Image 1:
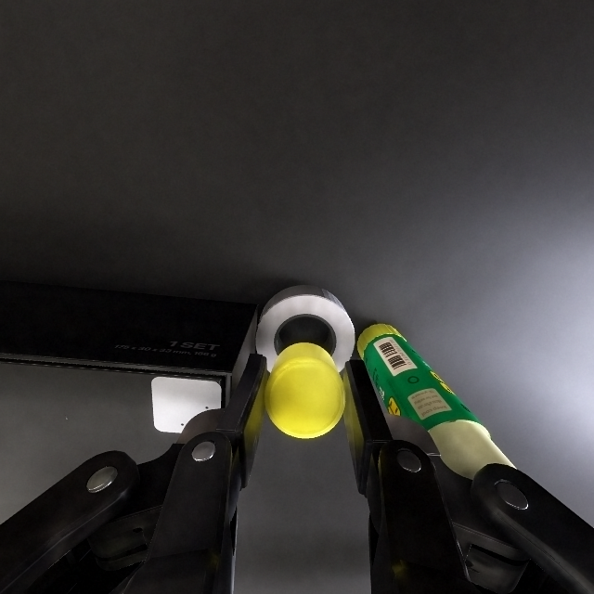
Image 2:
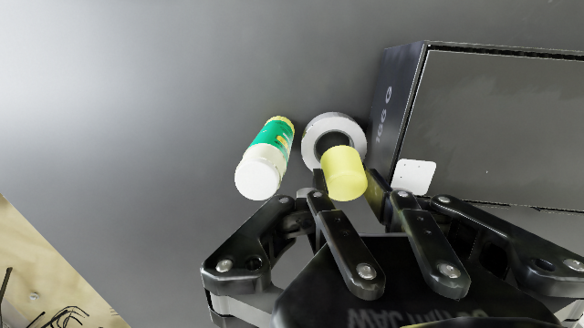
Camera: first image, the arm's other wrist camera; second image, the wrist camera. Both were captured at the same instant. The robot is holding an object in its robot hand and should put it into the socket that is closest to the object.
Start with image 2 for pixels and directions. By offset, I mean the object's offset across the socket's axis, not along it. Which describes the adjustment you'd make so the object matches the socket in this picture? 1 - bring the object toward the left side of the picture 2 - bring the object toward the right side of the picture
1
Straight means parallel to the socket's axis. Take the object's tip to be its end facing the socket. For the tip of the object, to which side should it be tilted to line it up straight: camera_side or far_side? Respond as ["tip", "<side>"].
["tip", "far_side"]
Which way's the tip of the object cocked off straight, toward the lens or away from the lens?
Toward
